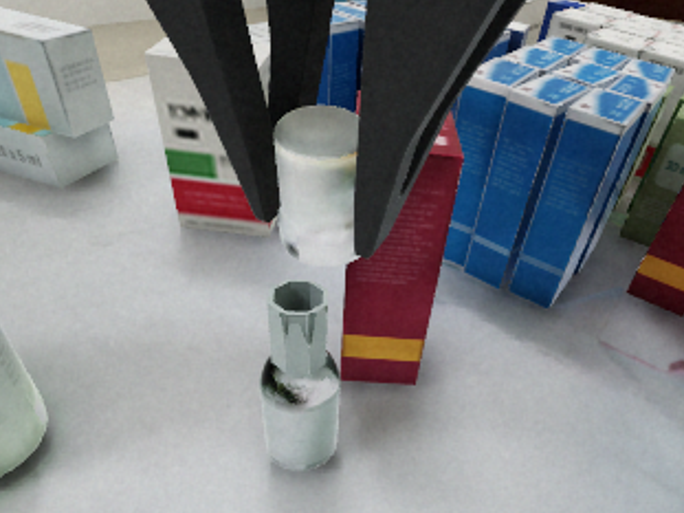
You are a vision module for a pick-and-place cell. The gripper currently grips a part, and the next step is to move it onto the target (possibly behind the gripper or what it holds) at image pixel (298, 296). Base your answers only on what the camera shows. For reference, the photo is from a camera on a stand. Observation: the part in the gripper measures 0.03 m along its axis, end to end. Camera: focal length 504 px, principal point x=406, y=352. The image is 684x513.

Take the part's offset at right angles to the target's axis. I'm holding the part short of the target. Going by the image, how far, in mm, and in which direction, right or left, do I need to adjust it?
7.6 mm, left

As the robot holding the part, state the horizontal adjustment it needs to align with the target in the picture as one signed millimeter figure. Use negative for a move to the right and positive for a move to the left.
+7.6 mm

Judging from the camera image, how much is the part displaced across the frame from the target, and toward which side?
7.6 mm toward the right

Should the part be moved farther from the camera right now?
Yes

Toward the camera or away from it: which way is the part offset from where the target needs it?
Toward

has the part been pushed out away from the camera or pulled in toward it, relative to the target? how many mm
pulled in toward the camera, 4.4 mm

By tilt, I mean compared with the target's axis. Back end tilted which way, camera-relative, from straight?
Toward the camera.

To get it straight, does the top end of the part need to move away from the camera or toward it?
Away

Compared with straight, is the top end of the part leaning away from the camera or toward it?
Toward

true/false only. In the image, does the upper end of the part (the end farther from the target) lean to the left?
true

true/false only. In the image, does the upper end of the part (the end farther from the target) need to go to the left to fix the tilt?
false
